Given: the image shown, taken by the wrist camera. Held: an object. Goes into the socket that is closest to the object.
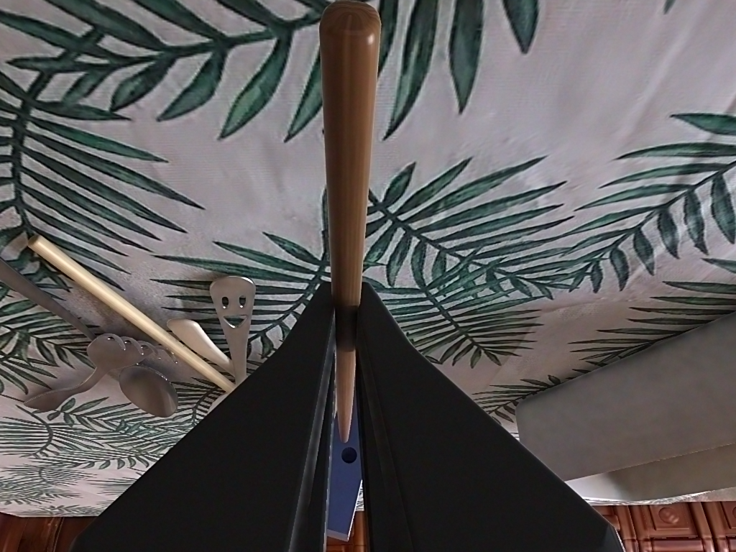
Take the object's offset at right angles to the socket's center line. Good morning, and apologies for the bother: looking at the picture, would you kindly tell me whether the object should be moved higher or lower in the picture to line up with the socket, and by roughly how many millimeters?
Lower, by 6 mm

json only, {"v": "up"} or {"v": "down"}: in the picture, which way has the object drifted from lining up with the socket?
{"v": "up"}

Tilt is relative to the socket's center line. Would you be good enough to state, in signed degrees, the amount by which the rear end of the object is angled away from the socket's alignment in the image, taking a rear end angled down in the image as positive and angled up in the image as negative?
+4.7°

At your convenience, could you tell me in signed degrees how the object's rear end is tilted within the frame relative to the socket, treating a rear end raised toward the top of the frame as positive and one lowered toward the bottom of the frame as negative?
-4.7°

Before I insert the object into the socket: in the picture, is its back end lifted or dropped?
Dropped

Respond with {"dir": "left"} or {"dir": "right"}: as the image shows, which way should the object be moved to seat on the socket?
{"dir": "right"}

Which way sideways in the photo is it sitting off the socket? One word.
left
